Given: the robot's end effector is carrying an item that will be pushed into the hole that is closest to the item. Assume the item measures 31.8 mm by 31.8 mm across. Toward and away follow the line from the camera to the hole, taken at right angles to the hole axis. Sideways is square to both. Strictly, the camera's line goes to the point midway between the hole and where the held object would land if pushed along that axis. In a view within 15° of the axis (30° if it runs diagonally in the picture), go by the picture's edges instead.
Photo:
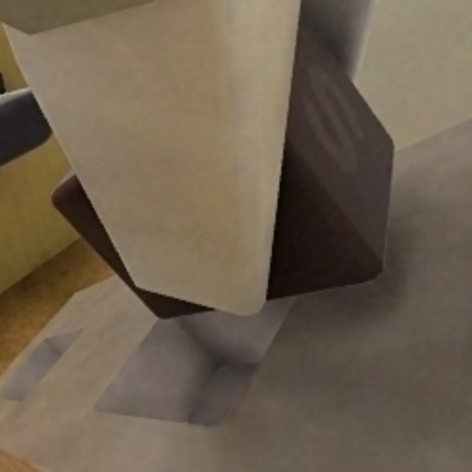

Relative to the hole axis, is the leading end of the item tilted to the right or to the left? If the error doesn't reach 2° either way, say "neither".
neither

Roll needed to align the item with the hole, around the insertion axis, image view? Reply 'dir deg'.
cw 7

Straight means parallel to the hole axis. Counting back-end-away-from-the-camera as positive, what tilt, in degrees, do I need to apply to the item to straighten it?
9 degrees

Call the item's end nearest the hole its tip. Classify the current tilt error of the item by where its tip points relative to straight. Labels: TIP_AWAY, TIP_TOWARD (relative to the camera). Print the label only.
TIP_AWAY

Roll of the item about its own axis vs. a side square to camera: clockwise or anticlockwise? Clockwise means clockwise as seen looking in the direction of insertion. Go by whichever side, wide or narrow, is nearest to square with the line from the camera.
Clockwise

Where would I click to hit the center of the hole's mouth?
(186, 349)

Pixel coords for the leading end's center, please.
(268, 244)

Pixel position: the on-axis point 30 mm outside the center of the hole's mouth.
(77, 231)

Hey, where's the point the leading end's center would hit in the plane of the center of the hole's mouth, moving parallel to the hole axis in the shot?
(296, 274)

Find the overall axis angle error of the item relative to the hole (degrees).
9°
